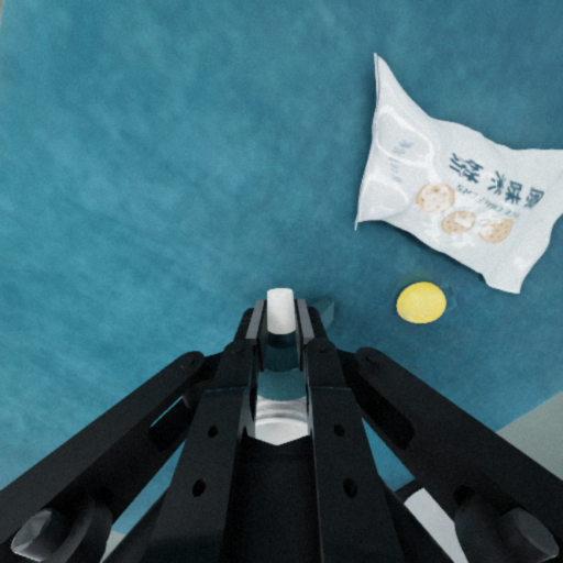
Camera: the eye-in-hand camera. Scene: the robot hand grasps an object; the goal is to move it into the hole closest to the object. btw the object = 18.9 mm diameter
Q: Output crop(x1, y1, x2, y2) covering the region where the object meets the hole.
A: crop(210, 280, 330, 400)
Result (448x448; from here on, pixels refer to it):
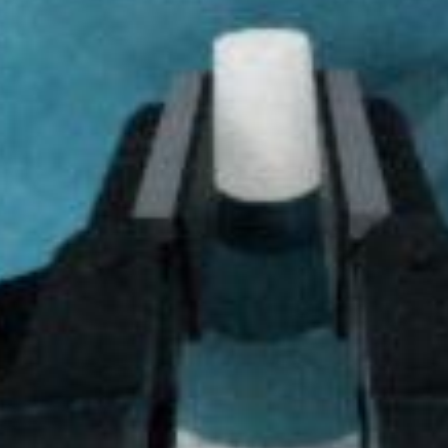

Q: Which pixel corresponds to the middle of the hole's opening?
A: (269, 213)

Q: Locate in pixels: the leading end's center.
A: (267, 175)

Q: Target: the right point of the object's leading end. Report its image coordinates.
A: (322, 173)

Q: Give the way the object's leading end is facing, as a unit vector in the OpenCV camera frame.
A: [0.05, 0.98, 0.19]

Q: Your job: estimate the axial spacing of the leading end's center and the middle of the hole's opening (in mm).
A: 15.1

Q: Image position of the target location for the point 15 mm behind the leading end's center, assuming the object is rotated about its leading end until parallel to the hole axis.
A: (263, 97)

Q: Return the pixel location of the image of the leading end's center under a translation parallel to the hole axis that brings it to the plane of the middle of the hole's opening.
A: (271, 248)

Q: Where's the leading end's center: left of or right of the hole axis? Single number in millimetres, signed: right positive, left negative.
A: 0.0

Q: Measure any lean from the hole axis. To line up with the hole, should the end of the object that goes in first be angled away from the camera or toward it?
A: away

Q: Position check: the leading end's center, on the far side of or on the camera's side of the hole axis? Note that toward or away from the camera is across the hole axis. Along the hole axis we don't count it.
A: camera's side

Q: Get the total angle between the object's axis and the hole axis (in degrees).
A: 6
